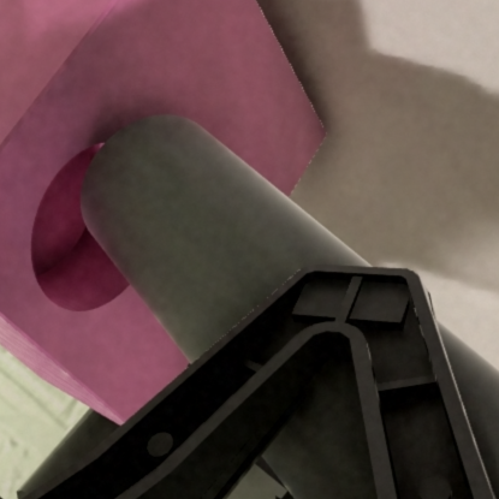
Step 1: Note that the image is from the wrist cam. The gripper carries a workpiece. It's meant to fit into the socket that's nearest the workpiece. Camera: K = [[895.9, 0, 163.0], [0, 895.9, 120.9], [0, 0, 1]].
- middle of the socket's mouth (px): x=99, y=227
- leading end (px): x=151, y=184
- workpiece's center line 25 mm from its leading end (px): x=222, y=258
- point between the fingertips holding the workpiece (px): x=389, y=371
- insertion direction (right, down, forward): [-0.72, -0.18, 0.67]
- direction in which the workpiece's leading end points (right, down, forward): [-0.44, -0.38, 0.81]
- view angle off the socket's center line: 46 deg
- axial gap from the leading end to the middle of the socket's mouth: 6.4 mm
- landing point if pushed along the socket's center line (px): x=125, y=176
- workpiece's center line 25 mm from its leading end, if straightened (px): x=267, y=221

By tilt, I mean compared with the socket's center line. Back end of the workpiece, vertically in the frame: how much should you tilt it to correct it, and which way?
17°, up

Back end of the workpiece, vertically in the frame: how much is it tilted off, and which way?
17°, down

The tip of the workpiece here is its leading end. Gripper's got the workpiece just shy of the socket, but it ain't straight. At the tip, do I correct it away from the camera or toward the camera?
Toward

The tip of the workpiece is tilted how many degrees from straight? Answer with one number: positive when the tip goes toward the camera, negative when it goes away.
-14°

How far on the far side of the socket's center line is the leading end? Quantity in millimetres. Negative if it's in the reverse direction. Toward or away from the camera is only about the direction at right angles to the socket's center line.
1.9

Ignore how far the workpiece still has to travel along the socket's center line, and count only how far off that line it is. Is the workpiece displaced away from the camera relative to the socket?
Yes
